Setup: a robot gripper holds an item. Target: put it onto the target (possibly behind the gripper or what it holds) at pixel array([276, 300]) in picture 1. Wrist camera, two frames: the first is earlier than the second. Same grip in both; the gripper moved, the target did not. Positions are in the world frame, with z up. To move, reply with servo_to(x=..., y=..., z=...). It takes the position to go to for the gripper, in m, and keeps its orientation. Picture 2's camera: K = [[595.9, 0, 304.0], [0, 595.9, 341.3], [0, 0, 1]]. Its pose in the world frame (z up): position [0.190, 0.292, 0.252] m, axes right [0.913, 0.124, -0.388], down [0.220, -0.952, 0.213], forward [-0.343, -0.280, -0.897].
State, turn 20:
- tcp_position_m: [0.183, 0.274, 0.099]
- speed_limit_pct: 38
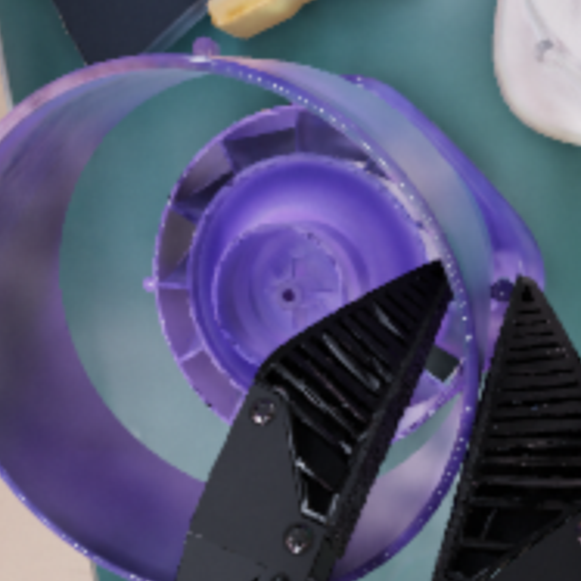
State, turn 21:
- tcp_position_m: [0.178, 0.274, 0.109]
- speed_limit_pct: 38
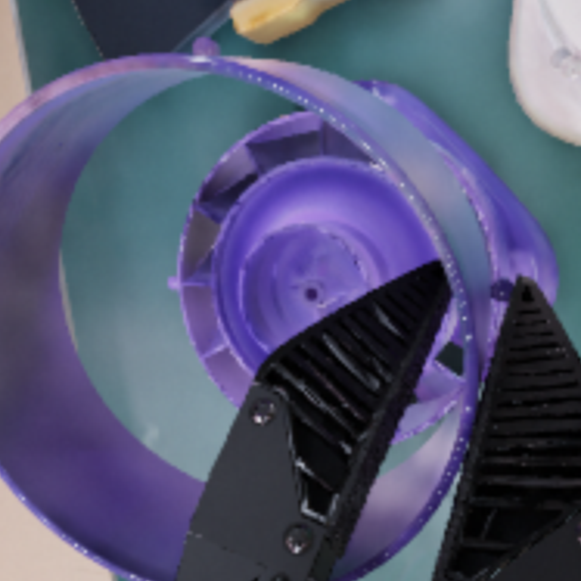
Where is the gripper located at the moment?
[0.178, 0.274, 0.109]
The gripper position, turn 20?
[0.183, 0.274, 0.099]
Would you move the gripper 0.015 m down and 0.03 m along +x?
servo_to(x=0.208, y=0.274, z=0.094)
